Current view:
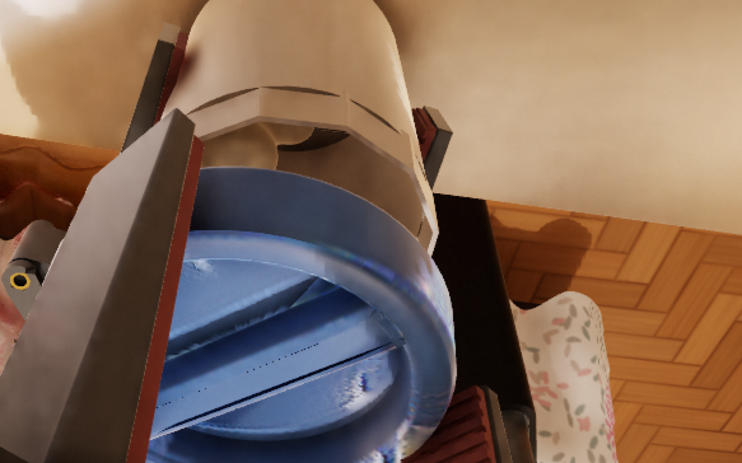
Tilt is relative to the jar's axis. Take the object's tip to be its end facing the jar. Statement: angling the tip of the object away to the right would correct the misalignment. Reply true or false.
false
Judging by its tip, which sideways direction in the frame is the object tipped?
Right
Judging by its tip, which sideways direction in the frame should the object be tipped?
Left
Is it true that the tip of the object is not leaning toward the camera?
No
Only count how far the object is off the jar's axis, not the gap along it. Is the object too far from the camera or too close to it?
Too close to the camera, by 7.5 mm.
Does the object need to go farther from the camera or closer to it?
Farther from the camera, by 7.5 mm.
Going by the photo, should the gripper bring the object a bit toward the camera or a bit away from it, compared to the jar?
A bit away from the camera, 7.5 mm.
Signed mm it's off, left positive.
6.7 mm
